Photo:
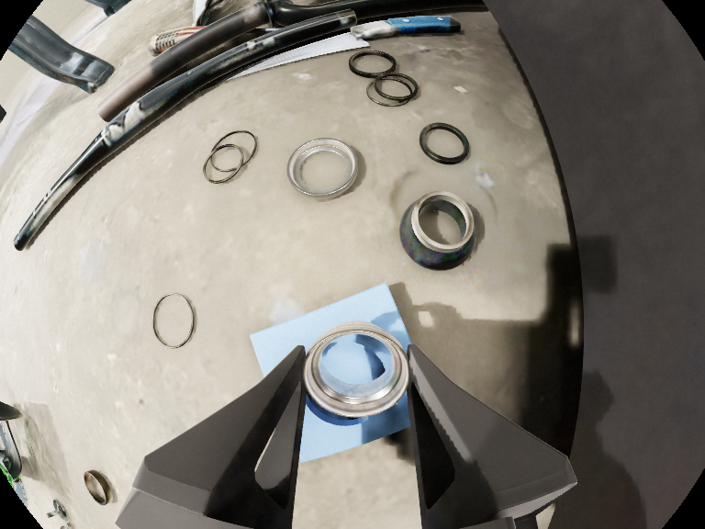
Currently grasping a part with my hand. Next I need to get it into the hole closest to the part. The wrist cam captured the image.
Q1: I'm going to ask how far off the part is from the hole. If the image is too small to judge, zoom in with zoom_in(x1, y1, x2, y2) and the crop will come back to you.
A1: zoom_in(200, 210, 490, 500)
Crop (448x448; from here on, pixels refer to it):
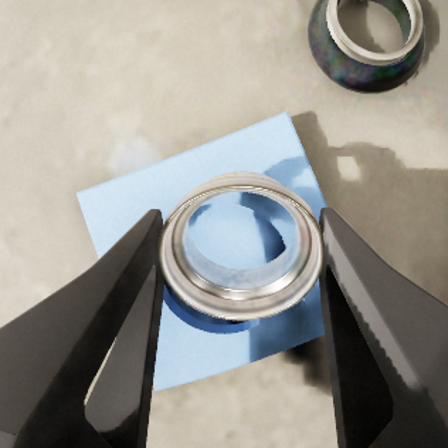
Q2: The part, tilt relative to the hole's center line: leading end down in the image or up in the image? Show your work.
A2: Leading end at (241, 225)
10 mm back along its center line: (241, 244)
If it were straight, that would be at (241, 227)
The difference has a component of 16.7 px down in the image
At about 3.78 px/mm, that's 16.7 / 3.78 = 4.4 mm
Its back end leans asin(4.4 / 10) = 26° that way, so its leading end points up in the image
=> Up
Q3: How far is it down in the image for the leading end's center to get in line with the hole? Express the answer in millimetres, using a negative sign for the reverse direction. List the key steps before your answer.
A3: Leading end at (241, 225), hole at (221, 270)
Gap along the axis ≈ 18.9 mm
Pushed straight in, it lands at (242, 221)
Its miss has a component of 49.3 px up in the image
Scale that way ≈ 3.01 px/mm
Offset = 49.3 / 3.01 = 16.4 mm
=> 16.4
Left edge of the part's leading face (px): (181, 224)
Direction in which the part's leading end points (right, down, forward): [0.02, -0.20, 0.98]
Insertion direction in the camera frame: [0.03, 0.25, 0.97]
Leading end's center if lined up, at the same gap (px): (217, 281)
